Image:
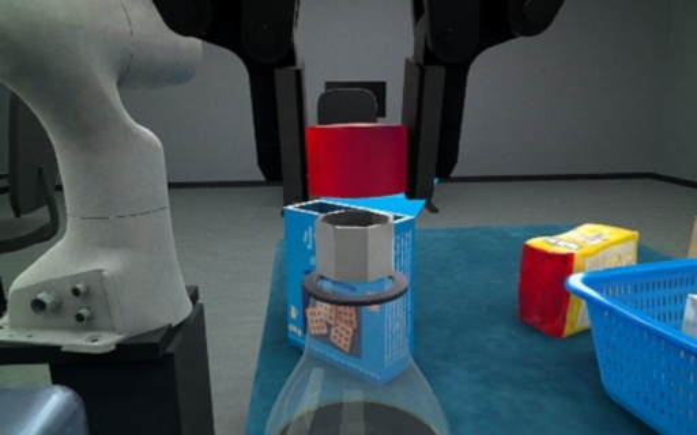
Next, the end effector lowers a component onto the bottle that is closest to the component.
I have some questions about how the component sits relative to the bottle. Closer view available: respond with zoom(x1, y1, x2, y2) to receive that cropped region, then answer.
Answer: zoom(280, 90, 440, 250)
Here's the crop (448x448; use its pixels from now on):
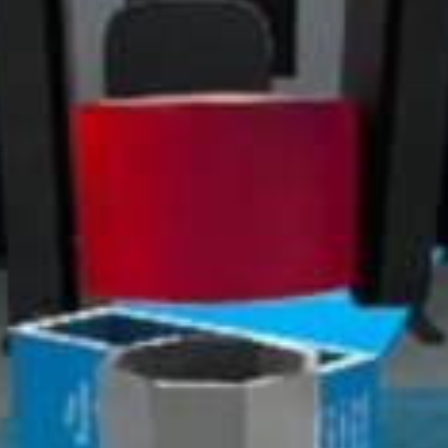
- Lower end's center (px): x=214, y=279
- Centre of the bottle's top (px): x=210, y=359
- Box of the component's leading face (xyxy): [75, 260, 355, 303]
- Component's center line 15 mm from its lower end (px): x=212, y=138
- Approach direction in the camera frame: [0.01, 0.97, 0.23]
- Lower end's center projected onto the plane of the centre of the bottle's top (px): x=215, y=354
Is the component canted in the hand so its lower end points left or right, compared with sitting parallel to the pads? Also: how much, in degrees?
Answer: Right, 1 degree
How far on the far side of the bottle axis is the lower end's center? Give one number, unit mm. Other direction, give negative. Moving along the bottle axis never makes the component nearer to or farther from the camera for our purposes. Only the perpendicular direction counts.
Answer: 2.4
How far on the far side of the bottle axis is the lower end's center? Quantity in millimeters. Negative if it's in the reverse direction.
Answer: 2.4
